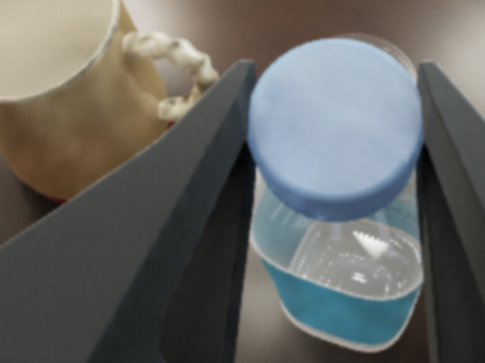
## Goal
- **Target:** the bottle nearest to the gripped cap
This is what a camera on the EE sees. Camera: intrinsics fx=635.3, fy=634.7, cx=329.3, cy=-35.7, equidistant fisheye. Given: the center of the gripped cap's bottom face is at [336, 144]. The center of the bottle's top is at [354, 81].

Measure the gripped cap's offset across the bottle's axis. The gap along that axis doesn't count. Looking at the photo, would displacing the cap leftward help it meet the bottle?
No

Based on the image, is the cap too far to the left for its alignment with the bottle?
Yes

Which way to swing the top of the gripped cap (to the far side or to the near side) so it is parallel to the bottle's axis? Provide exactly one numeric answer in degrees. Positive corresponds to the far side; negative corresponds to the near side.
11

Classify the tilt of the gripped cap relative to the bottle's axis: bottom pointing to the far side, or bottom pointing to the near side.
far side

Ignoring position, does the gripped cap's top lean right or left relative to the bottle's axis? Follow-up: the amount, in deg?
0°

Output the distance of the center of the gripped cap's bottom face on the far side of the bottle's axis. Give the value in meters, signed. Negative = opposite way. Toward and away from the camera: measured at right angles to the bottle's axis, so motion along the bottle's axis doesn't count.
-0.0174

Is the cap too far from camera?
No
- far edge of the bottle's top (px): [353, 32]
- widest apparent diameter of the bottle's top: 127 px
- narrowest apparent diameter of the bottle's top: 104 px
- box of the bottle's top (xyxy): [290, 32, 418, 136]
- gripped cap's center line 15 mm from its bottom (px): [335, 117]
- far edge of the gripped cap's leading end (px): [335, 70]
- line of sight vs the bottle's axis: 34°
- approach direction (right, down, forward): [0.03, 0.71, 0.71]
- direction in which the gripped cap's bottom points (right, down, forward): [0.02, 0.56, 0.83]
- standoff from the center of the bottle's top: 0.0044 m
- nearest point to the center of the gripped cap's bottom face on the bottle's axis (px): [354, 69]
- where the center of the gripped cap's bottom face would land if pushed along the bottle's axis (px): [337, 155]
